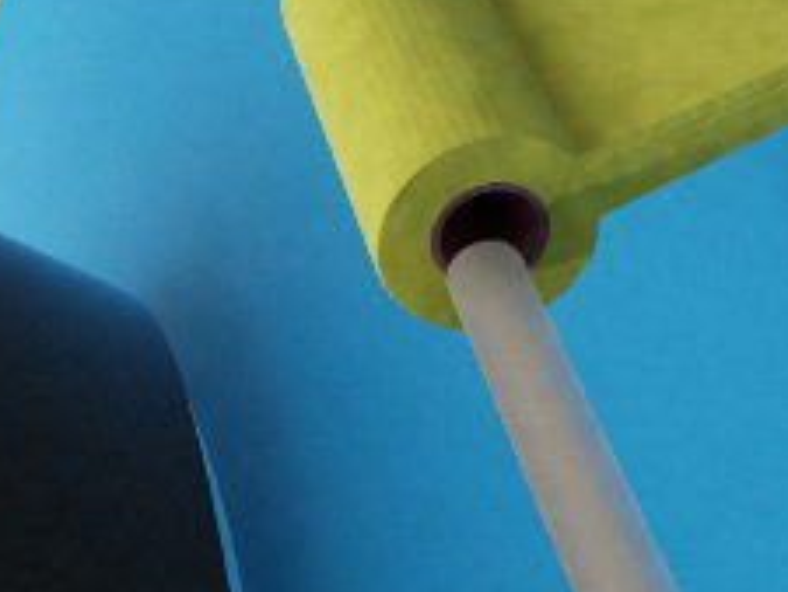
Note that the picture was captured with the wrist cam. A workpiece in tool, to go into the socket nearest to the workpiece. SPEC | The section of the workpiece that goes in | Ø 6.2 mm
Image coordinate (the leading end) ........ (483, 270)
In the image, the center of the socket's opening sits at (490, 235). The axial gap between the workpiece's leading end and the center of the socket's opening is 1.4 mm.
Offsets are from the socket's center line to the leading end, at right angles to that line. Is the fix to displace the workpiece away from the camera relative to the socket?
No
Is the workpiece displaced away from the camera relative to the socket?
Yes
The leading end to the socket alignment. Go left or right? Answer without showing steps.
Right
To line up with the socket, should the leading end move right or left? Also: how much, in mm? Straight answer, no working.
Right, 1.6 mm
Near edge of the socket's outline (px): (472, 196)
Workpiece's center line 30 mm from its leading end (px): (605, 546)
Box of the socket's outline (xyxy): [439, 190, 541, 279]
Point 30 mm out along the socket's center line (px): (614, 499)
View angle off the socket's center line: 37.5°
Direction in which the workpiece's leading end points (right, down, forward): [-0.27, -0.47, 0.84]
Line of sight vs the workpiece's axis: 38.8°
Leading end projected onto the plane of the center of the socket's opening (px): (478, 260)
